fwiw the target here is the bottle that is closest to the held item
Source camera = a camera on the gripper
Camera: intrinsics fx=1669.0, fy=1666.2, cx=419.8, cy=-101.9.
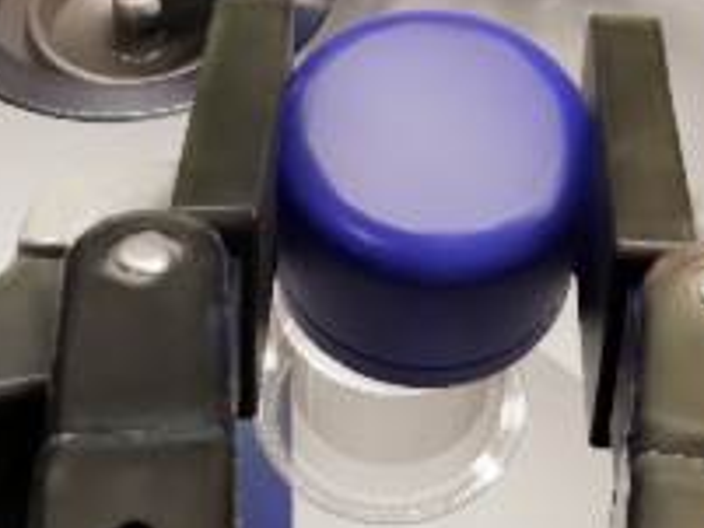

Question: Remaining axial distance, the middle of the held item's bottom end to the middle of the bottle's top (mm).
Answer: 6.6 mm
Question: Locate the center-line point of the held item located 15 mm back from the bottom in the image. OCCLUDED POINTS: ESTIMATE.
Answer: [431, 166]
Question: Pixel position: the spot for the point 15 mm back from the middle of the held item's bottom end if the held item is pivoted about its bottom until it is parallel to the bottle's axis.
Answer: [429, 156]
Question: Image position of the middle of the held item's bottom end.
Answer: [423, 250]
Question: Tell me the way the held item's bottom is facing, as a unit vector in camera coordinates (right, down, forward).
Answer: [-0.05, 0.68, 0.73]
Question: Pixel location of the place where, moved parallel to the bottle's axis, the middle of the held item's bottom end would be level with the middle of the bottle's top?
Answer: [420, 288]
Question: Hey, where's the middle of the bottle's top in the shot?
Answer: [397, 285]
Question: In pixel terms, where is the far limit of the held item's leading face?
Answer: [430, 127]
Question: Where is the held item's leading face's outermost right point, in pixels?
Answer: [572, 261]
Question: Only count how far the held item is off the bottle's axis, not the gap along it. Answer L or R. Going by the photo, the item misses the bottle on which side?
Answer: R
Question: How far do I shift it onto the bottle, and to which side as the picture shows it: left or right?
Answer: 2.4 mm to the left
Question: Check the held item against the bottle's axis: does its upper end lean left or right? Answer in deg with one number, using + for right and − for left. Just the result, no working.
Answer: 1
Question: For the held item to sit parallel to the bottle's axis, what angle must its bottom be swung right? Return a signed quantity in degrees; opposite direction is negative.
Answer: 1
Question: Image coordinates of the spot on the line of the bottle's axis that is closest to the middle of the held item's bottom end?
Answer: [399, 247]
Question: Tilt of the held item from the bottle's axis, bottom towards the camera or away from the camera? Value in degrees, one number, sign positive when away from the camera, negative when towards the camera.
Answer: 4
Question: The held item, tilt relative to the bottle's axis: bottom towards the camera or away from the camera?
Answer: away
